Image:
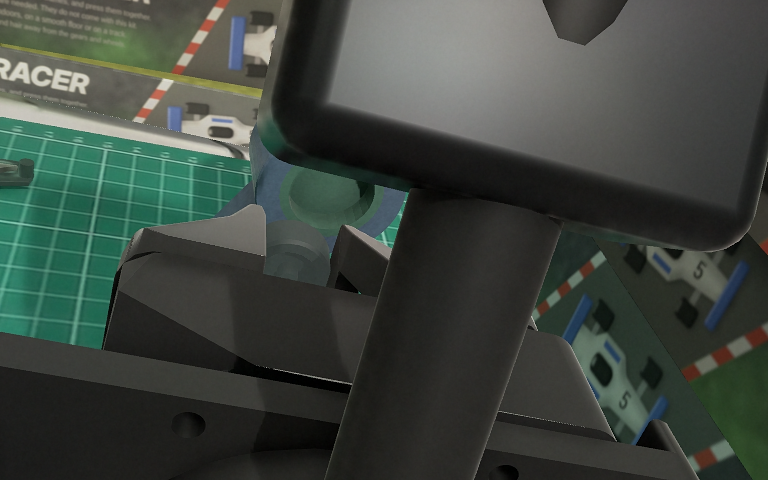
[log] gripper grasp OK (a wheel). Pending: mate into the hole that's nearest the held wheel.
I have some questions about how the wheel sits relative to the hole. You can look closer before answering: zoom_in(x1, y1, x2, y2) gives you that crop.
zoom_in(150, 70, 460, 380)
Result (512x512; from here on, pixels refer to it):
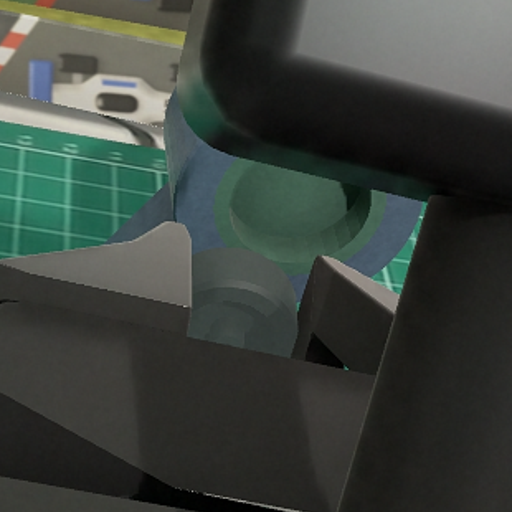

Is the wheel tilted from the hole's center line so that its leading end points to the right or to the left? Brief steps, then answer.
Leading end at [227, 304]
10 mm back along its center line: [226, 340]
If it were straight, that would be at [234, 346]
The difference has a component of 6.2 px to the left
At about 6.82 px/mm, that's 6.2 / 6.82 = 0.9 mm
Its rear end leans asin(0.9 / 10) = 5° that way, so its leading end points to the right
So: right

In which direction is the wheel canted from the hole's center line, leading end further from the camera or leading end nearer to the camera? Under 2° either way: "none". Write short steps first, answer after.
If it were straight, the wheel would be seen about 39° from end-on
It's seen about 32° from end-on
Its rear end leans 39 - 32 = 7° nearer to the camera, so its leading end points further from the camera
So: further

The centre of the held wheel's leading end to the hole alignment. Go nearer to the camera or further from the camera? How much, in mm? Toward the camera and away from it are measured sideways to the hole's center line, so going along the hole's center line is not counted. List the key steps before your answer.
Leading end at [227, 304], hole at [301, 205]
Gap along the axis ≈ 21.1 mm
Pushed straight in, it lands at [214, 225]
Its miss has a component of 2.2 px further from the camera
Scale that way ≈ 4.92 px/mm
Offset = 2.2 / 4.92 = 0.4 mm
So: nearer, 0.4 mm

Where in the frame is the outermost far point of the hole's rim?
[311, 261]

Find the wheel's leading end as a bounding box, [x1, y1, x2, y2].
[158, 244, 296, 361]

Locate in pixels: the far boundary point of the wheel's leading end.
[240, 360]

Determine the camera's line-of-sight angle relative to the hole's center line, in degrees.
35°

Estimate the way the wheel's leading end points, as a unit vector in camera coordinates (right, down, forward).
[-0.09, -0.51, 0.85]

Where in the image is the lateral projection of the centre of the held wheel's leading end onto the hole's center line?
[320, 282]

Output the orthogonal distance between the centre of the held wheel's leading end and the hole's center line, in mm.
14.7 mm
